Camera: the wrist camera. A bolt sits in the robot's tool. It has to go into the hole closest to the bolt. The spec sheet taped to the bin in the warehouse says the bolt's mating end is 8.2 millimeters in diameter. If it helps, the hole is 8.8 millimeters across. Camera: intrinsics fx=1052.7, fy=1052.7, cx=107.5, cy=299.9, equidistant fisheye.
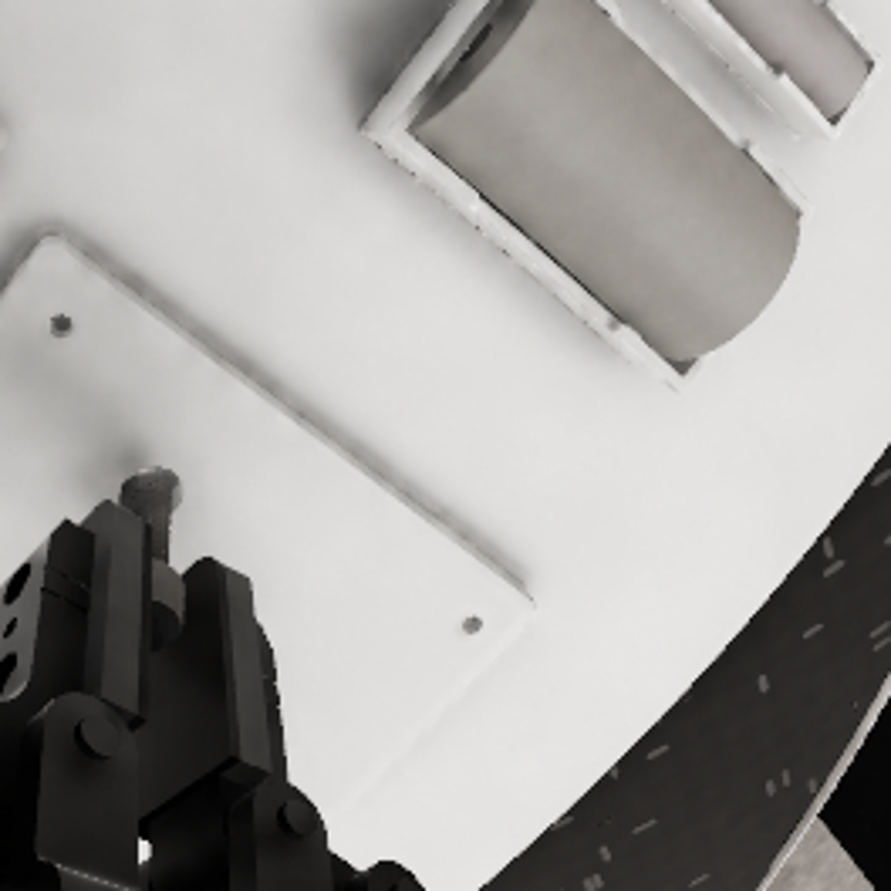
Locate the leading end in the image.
(146, 490)

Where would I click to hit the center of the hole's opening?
(155, 492)

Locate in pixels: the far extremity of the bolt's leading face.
(145, 509)

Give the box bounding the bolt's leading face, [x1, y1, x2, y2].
[120, 471, 172, 509]

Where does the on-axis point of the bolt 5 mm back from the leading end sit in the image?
(144, 512)

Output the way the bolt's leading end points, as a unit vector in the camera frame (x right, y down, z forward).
[0.07, -0.54, 0.84]

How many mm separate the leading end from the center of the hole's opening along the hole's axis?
6 mm

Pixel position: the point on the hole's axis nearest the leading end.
(154, 506)

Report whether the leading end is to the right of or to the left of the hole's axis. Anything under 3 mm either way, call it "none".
none

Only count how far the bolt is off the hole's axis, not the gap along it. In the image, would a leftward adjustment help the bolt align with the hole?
No

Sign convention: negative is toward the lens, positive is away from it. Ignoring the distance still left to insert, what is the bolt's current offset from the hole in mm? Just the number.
-3

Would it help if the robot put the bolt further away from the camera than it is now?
Yes

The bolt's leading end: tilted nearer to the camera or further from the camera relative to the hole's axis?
nearer

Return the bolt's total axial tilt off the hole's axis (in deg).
21
